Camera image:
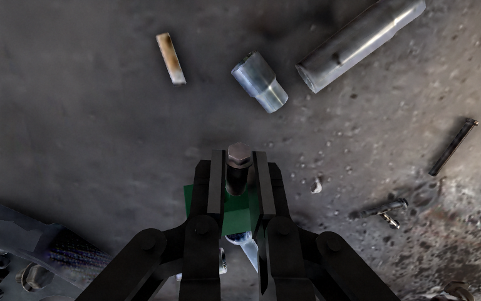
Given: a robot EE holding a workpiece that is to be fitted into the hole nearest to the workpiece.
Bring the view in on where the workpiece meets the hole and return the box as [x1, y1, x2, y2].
[190, 110, 310, 230]
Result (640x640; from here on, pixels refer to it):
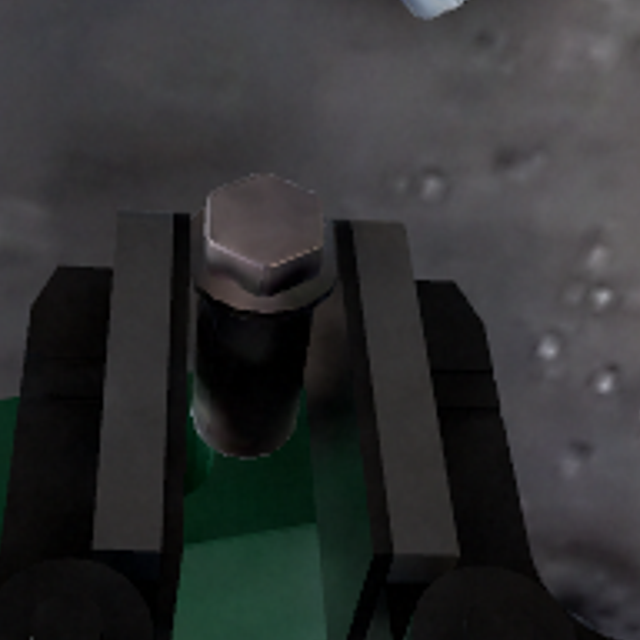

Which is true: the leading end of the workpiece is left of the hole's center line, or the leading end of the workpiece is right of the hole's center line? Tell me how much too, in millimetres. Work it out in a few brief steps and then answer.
Leading end at (244, 415), hole at (157, 452)
Gap along the axis ≈ 13.9 mm
Pushed straight in, it lands at (236, 482)
Its miss has a component of 81.1 px right
Scale that way ≈ 8.93 px/mm
Offset = 81.1 / 8.93 = 9.1 mm
Answer: Right, 9.1 mm

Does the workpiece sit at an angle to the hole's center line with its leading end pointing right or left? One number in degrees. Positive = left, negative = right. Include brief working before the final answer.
Leading end at (244, 415)
30 mm back along its center line: (266, 218)
If it were straight, that would be at (265, 232)
The difference has a component of 0.4 px right
At about 11.36 px/mm, that's 0.4 / 11.36 = 0.0 mm
Its rear end leans asin(0.0 / 30) = 0° that way
Answer: 0

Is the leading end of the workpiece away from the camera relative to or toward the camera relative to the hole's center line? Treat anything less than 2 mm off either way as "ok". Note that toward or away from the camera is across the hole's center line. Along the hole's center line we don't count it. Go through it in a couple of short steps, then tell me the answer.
Leading end at (244, 415), hole at (157, 452)
Gap along the axis ≈ 13.9 mm
Pushed straight in, it lands at (236, 482)
Its miss has a component of 24.4 px toward the camera
Scale that way ≈ 7.86 px/mm
Offset = 24.4 / 7.86 = 3.1 mm
Answer: Toward

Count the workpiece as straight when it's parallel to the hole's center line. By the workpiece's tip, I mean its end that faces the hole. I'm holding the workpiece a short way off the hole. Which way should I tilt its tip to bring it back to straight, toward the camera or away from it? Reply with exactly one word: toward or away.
away

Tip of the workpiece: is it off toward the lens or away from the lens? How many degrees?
Toward the lens, 3°
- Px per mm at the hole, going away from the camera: 7.8
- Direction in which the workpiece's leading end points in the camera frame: [-0.08, 0.68, 0.73]
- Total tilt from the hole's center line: 3 degrees
